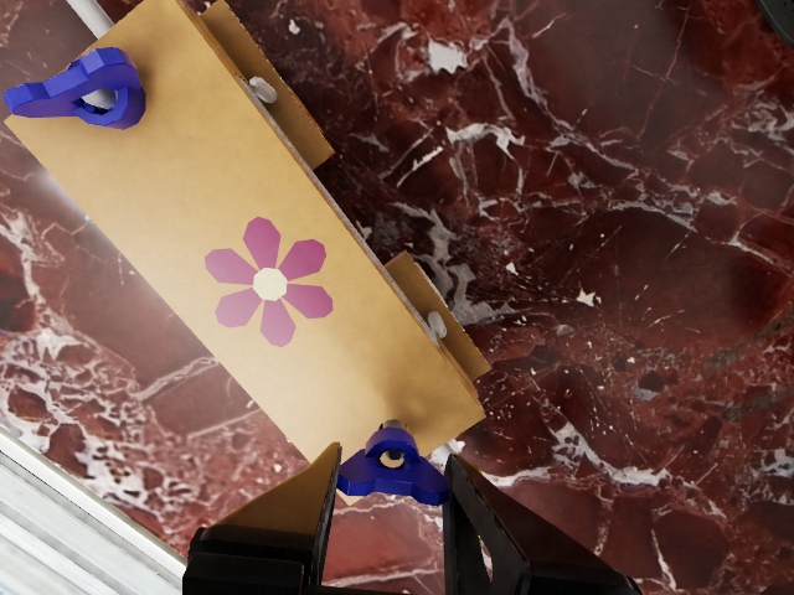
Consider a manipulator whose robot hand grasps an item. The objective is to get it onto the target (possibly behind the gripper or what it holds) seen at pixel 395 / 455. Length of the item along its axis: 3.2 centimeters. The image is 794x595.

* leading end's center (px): (391, 452)
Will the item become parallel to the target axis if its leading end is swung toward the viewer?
yes
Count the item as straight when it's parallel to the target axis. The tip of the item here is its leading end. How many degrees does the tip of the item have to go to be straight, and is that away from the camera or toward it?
9°, toward the camera
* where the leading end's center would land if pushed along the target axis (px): (391, 449)
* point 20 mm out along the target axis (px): (397, 487)
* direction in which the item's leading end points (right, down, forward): [-0.04, -0.09, 0.99]
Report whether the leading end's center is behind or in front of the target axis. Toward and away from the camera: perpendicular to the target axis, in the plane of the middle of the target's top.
in front
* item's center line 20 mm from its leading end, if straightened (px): (392, 484)
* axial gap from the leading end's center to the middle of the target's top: 2.0 mm
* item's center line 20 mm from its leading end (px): (392, 476)
